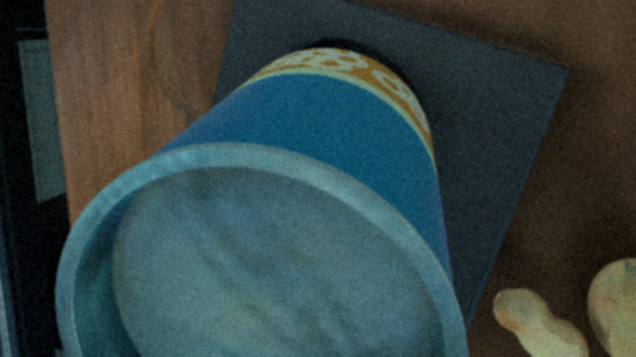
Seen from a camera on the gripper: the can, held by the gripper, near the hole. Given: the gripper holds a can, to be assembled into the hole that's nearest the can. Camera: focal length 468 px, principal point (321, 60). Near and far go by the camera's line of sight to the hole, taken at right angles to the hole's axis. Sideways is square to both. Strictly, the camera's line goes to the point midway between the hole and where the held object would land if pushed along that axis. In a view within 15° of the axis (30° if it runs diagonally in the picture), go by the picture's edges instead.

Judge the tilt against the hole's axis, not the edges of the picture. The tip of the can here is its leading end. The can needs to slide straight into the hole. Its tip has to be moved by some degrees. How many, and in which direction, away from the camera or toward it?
9 degrees, toward the camera.
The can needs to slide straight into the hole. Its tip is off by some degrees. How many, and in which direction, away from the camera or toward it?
9 degrees, away from the camera.
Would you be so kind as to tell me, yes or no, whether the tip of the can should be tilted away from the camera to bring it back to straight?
No
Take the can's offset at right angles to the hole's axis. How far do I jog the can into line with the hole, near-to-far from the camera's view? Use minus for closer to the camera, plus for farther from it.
+1.0 mm
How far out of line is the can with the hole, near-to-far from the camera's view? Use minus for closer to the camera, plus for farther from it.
-1.0 mm
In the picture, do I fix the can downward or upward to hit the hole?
Fix it upward in the picture.
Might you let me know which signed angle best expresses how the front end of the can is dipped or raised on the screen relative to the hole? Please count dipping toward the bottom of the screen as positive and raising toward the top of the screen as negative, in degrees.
-14°
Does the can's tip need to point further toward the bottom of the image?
Yes
